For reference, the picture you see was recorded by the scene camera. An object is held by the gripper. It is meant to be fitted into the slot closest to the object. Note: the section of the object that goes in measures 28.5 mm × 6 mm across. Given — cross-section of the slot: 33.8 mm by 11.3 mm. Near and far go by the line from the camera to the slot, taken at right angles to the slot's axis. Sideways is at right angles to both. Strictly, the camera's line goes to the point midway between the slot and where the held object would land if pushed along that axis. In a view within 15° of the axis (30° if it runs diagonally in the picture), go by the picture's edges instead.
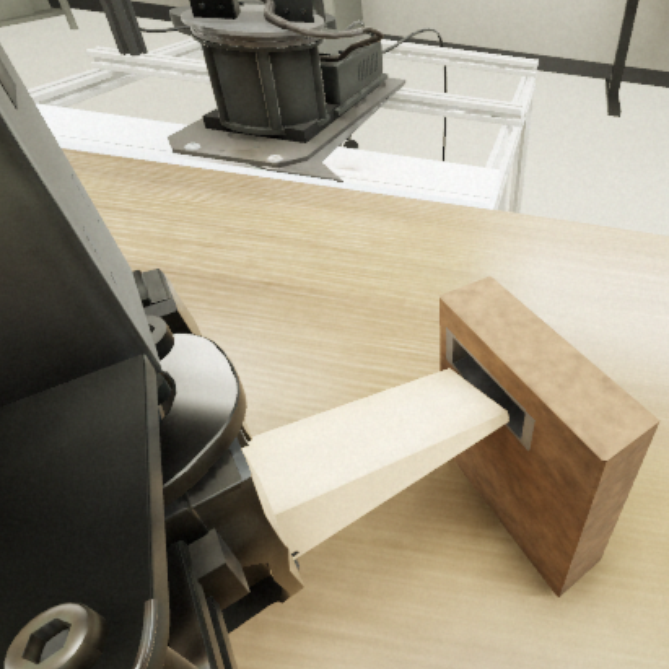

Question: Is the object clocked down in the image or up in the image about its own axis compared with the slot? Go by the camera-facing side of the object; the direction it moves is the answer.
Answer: up
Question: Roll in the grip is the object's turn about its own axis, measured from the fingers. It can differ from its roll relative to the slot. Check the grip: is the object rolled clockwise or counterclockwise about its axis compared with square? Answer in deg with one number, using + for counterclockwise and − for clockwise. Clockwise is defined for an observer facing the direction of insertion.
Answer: 16
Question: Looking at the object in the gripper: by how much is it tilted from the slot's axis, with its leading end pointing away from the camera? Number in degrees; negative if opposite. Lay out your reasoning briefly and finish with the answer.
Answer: If it were straight, the object would be seen about 66° from end-on
It's seen about 64° from end-on
Its tail end leans 66 - 64 = 2° towards the camera, so its leading end points away from the camera
Answer: 2
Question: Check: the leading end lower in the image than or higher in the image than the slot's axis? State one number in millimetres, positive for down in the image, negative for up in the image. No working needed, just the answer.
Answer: 0.7
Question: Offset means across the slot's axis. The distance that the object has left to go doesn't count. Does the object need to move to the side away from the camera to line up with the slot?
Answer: No
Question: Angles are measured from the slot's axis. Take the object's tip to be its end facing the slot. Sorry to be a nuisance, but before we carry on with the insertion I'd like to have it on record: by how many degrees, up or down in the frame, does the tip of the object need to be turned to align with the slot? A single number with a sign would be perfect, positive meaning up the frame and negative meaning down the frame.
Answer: +2°
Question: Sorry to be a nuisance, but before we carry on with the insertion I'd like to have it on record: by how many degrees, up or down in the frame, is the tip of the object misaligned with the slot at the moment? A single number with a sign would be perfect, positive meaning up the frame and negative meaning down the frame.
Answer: -2°
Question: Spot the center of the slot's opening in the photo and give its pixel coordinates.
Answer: [485, 385]
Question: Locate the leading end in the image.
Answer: [478, 392]
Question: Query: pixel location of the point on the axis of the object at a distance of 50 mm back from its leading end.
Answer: [302, 477]
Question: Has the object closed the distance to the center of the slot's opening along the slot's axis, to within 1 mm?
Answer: yes
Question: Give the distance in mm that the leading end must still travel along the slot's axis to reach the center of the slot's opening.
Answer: 0.6 mm
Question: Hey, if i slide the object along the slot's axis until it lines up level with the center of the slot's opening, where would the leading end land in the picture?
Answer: [480, 391]
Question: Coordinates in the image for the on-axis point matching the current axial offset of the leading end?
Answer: [483, 386]
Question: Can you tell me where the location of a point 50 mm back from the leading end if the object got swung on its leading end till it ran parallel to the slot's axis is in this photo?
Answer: [304, 485]
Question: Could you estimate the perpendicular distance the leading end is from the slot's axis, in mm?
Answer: 4.8 mm
